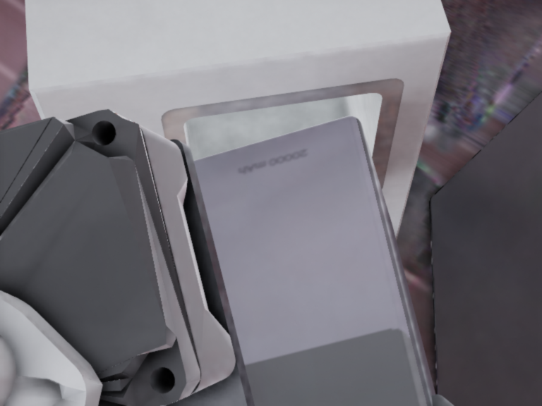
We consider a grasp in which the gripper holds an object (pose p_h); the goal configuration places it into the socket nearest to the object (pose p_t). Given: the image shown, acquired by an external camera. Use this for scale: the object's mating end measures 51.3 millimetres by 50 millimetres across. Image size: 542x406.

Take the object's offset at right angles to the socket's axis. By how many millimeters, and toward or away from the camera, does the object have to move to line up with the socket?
4.1 mm toward the camera.

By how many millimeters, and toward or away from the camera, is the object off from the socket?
4.1 mm away from the camera.

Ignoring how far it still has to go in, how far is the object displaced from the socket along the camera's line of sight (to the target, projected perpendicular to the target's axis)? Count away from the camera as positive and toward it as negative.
+4.1 mm

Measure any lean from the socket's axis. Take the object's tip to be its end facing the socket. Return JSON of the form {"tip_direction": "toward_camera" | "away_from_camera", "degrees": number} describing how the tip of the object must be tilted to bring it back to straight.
{"tip_direction": "toward_camera", "degrees": 16}

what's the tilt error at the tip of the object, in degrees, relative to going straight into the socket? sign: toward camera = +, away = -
-16°

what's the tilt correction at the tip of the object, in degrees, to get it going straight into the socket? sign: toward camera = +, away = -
+16°

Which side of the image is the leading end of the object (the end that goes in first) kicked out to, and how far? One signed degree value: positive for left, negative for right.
-2°

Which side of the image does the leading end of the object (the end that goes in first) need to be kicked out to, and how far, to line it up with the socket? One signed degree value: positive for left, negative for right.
2°

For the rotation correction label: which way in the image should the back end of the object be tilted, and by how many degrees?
Right, 2°

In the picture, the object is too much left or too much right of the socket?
Too much right

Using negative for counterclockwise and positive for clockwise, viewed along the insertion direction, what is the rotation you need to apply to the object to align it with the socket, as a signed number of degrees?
+14°

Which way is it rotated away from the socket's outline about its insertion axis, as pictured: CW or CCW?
CCW

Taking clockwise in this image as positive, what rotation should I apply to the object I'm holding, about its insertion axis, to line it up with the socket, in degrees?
+14°
